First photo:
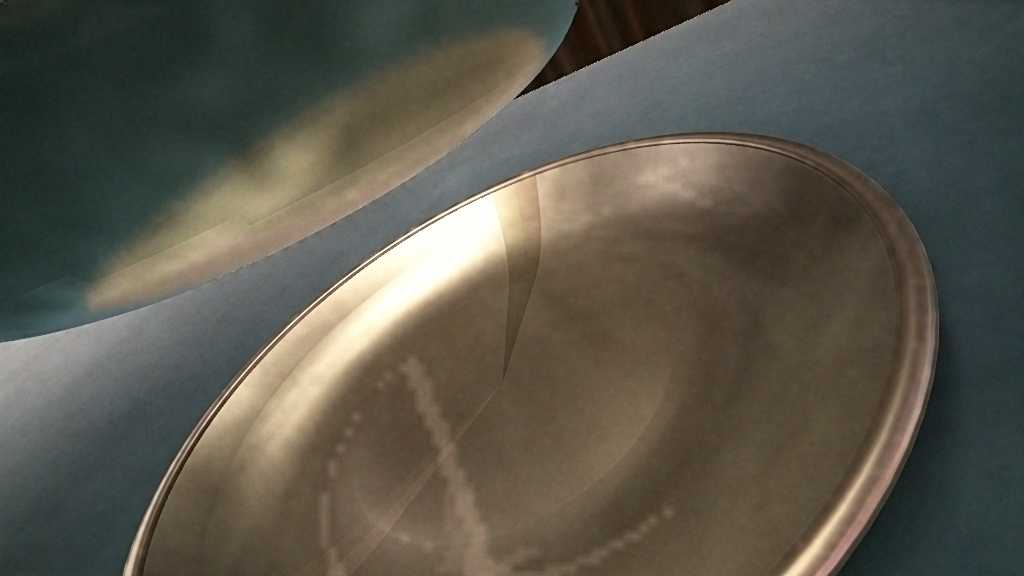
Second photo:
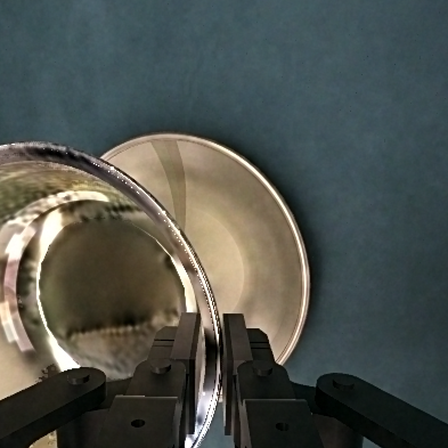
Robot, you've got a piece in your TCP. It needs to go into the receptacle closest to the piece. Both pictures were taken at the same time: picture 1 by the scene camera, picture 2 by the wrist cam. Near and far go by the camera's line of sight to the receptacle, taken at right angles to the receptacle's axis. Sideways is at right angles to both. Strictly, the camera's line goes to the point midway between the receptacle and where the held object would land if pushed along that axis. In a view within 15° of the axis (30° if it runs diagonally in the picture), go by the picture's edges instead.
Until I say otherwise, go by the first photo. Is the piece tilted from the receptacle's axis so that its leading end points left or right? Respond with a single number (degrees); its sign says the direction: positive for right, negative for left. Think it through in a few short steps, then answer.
Leading end at (296, 175)
20 mm back along its center line: (217, 43)
If it were straight, that would be at (205, 49)
The difference has a component of 12.7 px right
At about 7.49 px/mm, that's 12.7 / 7.49 = 1.7 mm
Its back end leans asin(1.7 / 20) = 5° that way, so its leading end points left
So: -5

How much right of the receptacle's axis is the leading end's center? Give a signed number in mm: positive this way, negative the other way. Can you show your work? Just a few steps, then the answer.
Leading end at (296, 175), receptacle at (467, 328)
Gap along the axis ≈ 36.9 mm
Pushed straight in, it lands at (421, 349)
Its miss has a component of 49.4 px left
Scale that way ≈ 5.6 px/mm
Offset = 49.4 / 5.6 = 8.8 mm
So: -8.8
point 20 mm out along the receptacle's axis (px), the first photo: (408, 238)
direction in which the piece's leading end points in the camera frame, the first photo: [0.37, 0.81, 0.46]
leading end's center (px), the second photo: (110, 300)
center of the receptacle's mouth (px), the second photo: (170, 276)
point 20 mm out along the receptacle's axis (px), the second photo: (149, 288)
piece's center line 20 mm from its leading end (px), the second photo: (83, 314)
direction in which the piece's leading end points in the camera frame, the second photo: [0.32, -0.21, 0.92]
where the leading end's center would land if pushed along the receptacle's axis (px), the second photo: (153, 278)
